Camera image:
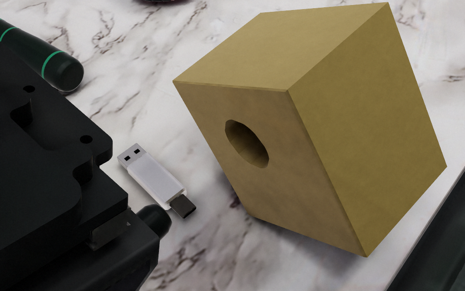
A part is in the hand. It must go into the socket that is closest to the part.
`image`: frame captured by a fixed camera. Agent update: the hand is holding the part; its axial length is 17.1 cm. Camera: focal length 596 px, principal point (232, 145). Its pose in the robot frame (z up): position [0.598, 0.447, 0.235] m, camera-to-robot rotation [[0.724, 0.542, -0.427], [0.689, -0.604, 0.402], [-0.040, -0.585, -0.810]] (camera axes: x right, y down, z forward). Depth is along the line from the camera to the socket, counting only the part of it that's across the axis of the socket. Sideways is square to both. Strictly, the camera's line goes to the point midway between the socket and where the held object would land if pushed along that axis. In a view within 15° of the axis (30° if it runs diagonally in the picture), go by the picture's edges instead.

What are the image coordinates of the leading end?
(164, 212)

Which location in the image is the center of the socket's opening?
(246, 144)

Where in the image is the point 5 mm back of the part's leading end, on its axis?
(153, 221)

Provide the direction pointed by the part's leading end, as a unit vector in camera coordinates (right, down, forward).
[0.69, -0.62, 0.39]

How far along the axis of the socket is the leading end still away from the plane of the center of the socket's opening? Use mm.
41.2 mm

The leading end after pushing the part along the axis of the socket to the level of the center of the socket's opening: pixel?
(246, 139)

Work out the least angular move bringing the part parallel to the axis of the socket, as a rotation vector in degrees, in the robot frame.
[-1, 0, 0]

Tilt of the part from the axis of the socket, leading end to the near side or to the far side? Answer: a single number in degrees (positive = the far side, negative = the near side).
-1

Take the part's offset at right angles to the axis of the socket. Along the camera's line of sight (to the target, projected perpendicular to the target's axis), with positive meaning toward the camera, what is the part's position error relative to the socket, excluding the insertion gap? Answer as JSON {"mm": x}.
{"mm": 3.1}

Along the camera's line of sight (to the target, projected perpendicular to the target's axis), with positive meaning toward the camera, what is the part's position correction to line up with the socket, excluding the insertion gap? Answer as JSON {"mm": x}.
{"mm": -3.1}

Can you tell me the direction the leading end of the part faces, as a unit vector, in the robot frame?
[0.00, 1.00, 0.02]

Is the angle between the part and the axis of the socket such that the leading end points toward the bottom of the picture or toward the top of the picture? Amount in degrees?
Up, 1 degree

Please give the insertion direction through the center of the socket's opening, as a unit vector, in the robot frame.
[0.00, 1.00, 0.00]

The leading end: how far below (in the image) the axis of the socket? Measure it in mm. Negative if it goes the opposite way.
-1.3

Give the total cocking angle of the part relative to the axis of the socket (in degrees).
1 degree
